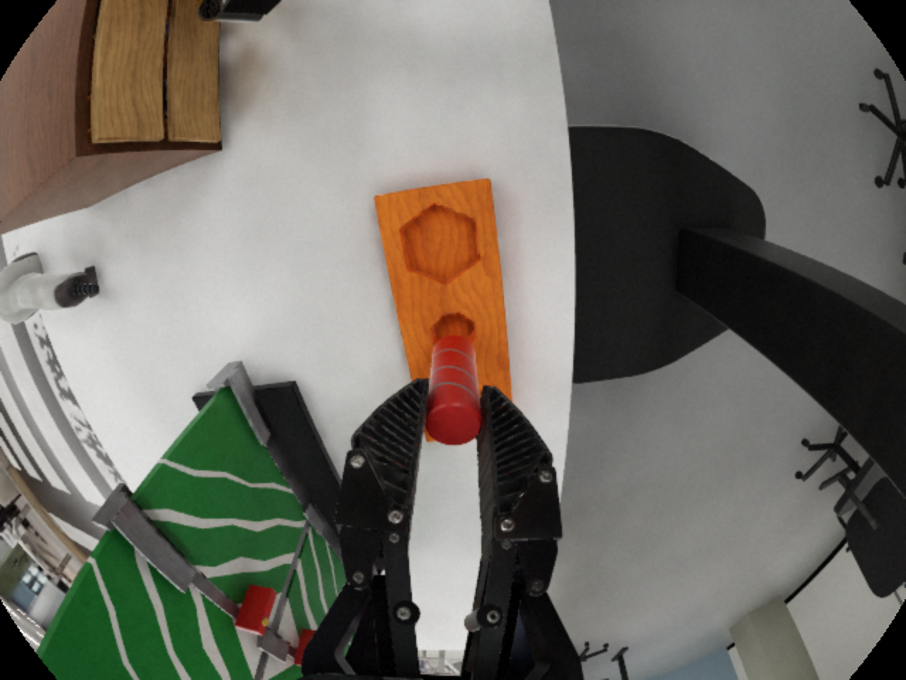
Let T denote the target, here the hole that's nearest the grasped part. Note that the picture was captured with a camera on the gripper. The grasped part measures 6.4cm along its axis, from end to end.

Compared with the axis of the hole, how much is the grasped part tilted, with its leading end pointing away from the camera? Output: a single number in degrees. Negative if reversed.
-1

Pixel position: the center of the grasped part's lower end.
[453, 353]

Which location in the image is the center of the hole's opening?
[454, 333]

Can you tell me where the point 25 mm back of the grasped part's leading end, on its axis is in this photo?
[453, 376]

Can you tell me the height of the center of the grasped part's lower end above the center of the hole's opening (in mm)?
20.9

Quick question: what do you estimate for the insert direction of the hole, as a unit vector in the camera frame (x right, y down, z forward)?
[0.01, -0.43, 0.90]

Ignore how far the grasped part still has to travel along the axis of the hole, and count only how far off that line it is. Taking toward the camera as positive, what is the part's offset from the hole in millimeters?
-2.8 mm

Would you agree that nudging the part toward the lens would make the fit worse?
No

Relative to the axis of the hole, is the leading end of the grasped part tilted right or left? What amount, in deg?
0 deg

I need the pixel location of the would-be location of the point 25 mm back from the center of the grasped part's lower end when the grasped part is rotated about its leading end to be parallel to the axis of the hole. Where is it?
[453, 375]

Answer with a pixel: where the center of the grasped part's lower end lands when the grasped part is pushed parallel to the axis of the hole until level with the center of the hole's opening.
[453, 337]

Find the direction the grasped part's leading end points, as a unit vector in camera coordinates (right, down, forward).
[0.00, -0.45, 0.89]

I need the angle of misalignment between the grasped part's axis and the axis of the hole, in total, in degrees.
1
